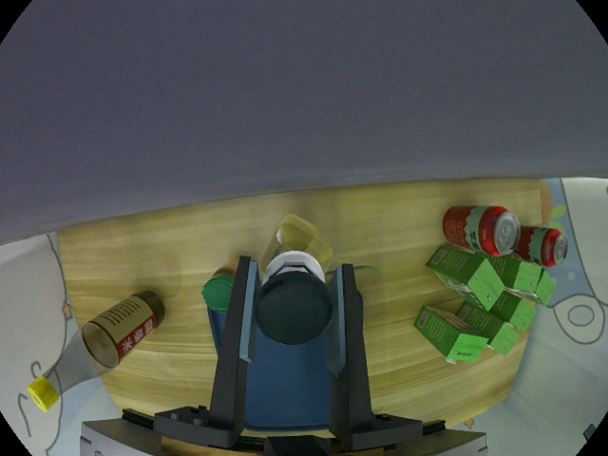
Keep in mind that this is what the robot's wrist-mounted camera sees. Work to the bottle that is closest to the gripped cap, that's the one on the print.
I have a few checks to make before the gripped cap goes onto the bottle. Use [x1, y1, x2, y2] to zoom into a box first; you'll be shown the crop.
[230, 240, 360, 370]
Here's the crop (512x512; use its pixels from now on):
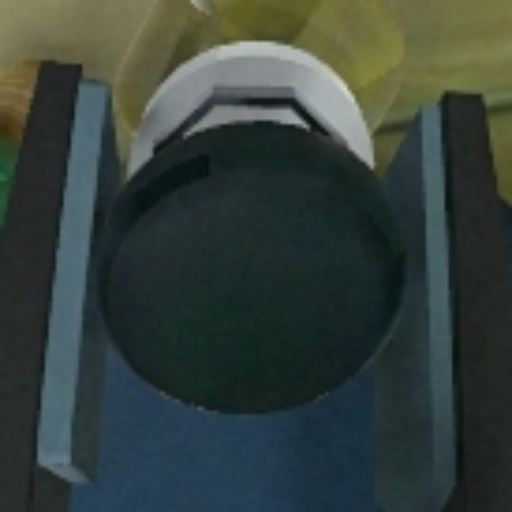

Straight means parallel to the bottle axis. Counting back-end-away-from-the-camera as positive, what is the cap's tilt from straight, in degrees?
4 degrees

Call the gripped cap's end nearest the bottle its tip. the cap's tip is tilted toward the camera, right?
yes

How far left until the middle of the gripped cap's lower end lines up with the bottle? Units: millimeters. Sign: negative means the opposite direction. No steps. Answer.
0
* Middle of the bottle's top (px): [251, 192]
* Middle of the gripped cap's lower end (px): [250, 258]
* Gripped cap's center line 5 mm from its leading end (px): [251, 281]
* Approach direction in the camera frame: [-0.04, -0.10, 0.99]
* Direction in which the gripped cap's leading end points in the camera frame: [-0.06, -0.17, 0.98]
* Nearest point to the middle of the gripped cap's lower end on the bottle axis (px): [250, 258]
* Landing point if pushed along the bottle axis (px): [251, 192]
